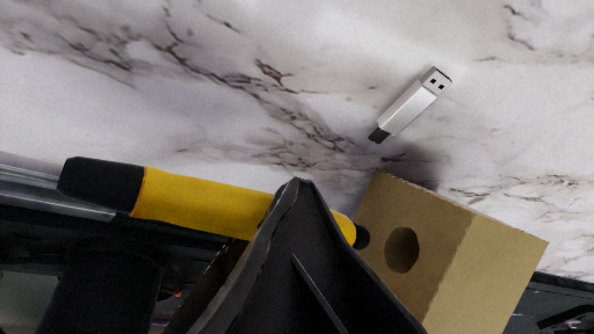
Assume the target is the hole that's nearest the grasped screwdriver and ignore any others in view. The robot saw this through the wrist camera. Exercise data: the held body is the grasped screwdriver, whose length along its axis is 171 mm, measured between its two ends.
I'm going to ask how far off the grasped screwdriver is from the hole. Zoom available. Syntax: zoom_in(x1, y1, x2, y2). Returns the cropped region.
zoom_in(320, 200, 440, 320)
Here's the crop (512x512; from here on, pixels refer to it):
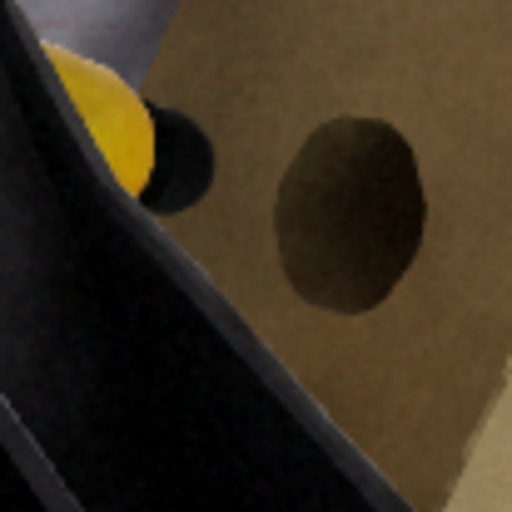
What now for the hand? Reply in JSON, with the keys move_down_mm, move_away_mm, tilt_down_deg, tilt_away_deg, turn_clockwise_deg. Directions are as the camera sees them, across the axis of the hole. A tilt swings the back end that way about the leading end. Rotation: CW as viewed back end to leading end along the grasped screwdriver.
{"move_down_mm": 0.1, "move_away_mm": -7.7, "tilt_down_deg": -3, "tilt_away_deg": 10, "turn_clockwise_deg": 0}
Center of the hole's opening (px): (345, 212)
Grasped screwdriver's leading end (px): (189, 167)
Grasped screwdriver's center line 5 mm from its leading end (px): (158, 160)
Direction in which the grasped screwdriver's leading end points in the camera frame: [0.80, 0.27, 0.54]
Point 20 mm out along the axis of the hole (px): (206, 173)
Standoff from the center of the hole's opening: 16.4 mm
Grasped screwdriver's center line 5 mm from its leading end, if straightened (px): (154, 157)
